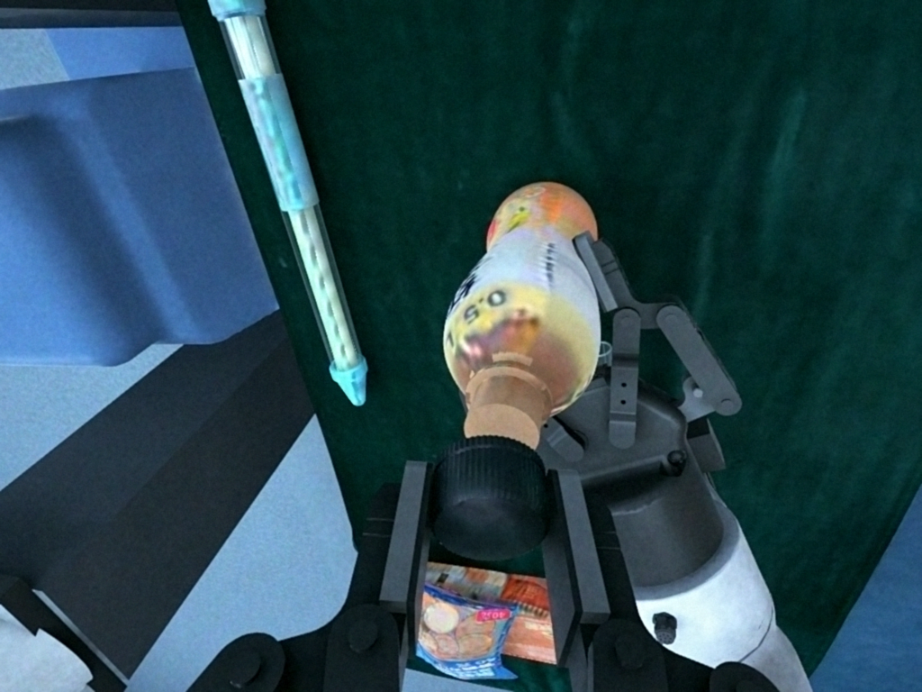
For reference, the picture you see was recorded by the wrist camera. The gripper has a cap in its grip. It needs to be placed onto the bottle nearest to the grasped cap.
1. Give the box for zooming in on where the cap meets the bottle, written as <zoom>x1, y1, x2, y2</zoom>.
<zoom>350, 250, 700, 600</zoom>
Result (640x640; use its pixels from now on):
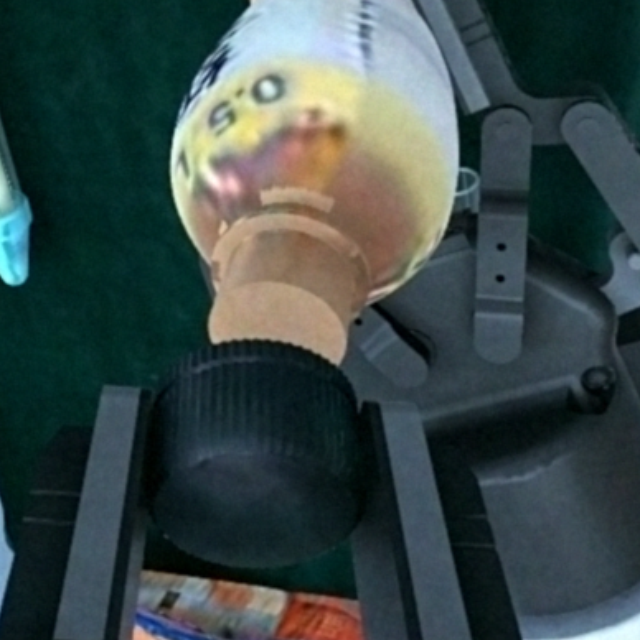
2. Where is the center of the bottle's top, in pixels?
(276, 336)
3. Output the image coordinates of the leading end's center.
(253, 408)
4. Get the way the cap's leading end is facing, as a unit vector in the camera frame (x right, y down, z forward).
[0.04, -0.60, 0.80]
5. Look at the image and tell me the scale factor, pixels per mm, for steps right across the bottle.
5.7
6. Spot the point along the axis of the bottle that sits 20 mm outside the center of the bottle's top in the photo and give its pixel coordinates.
(257, 422)
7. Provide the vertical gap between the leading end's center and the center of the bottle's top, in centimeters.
2.76
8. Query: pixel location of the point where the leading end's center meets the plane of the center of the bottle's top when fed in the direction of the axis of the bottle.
(280, 286)
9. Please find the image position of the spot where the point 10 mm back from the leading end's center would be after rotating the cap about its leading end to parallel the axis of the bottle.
(241, 464)
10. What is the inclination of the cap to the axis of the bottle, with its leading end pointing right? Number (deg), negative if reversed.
-10
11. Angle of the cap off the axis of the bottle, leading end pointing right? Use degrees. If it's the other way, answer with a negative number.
-10
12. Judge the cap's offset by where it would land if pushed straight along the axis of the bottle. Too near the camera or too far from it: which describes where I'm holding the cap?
Too near the camera.
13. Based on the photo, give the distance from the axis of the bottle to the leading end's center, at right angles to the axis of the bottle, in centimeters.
1.16
